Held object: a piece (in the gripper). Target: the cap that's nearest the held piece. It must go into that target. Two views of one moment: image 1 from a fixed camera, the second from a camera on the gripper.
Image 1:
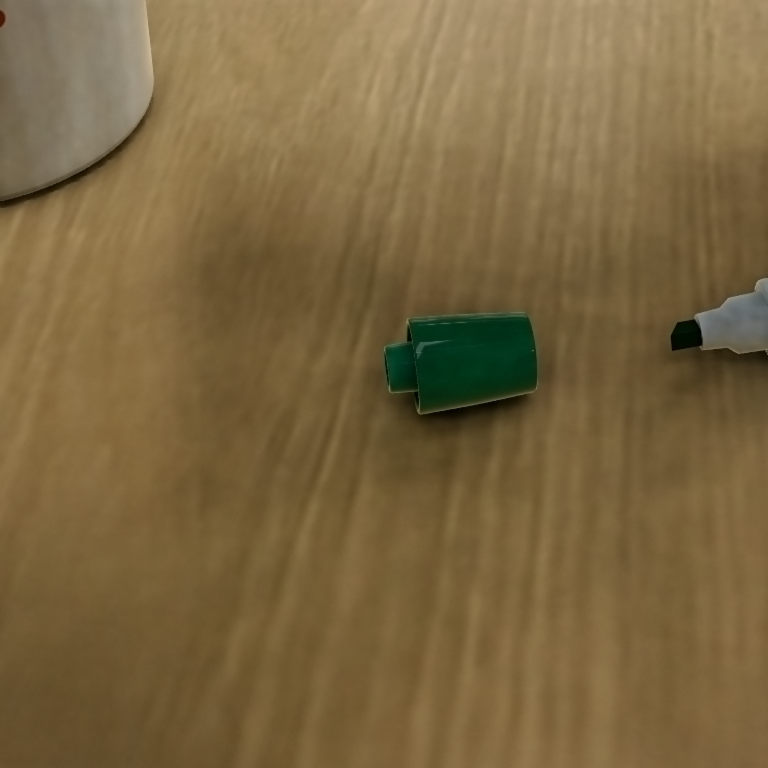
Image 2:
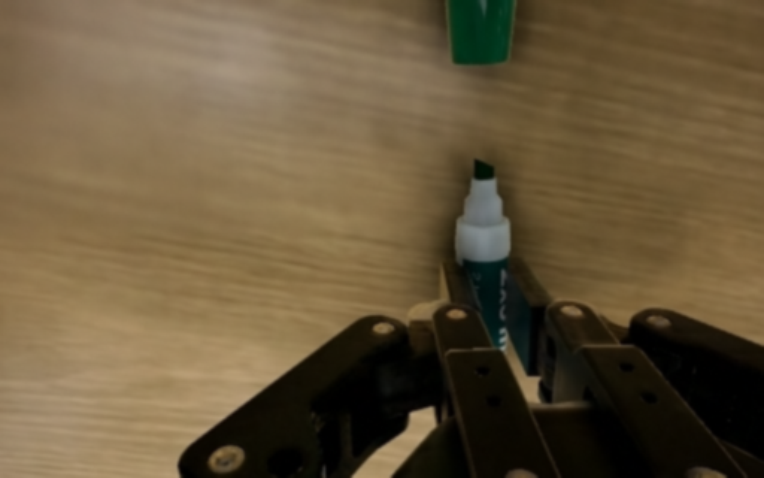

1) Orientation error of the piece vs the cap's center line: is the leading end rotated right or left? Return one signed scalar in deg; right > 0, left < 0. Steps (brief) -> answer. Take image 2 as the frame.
Leading end at (481, 158)
30 mm back along its center line: (479, 252)
If it were straight, that would be at (479, 248)
The difference has a component of 0.4 px left
At about 3.16 px/mm, that's 0.4 / 3.16 = 0.1 mm
Its back end leans asin(0.1 / 30) = 0° that way
Final answer: 0
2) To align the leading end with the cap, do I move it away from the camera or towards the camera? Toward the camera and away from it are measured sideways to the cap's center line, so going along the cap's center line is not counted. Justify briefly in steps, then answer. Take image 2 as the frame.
Image 2: leading end at (481, 158), cap at (479, 61)
Image 1: leading end at (669, 339), cap at (530, 351)
Let g be the gap along the axis, d the offset away from image 2's camera, and s the offset to the right in image 2
s ≈ 0.7 mm
In image 2 it looks 27.5 mm out along the axis: 0.99 g - 0.1 d = 27.5
In image 1 it looks 1.0 mm across the axis (down is positive): 0.62 d - 0.78 s = 1.0
Solving: g = 28.0 mm, d = 2.5 mm
Final answer: Towards
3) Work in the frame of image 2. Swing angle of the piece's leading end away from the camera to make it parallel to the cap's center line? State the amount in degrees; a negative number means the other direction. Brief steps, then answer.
Leading end at (481, 158)
30 mm back along its center line: (479, 252)
If it were straight, that would be at (479, 248)
The difference has a component of 4.0 px towards the camera
At about 1.37 px/mm, that's 4.0 / 1.37 = 2.9 mm
Its back end leans asin(2.9 / 30) = 6° that way, so its leading end points away from the camera
Final answer: -6
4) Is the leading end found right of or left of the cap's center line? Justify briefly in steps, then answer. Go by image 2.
Leading end at (481, 158), cap at (479, 61)
Gap along the axis ≈ 27.9 mm
Pushed straight in, it lands at (482, 60)
Its miss has a component of 2.6 px right
Scale that way ≈ 3.71 px/mm
Offset = 2.6 / 3.71 = 0.7 mm
Final answer: Right
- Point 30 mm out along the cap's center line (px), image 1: (682, 333)
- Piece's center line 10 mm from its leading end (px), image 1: (719, 330)
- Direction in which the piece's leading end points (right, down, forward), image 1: [-0.98, 0.18, 0.03]
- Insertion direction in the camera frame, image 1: [-0.99, 0.12, -0.05]
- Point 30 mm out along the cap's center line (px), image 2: (478, 167)
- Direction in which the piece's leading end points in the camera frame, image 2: [-0.05, -0.94, -0.33]
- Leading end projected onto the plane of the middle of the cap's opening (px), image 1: (529, 357)
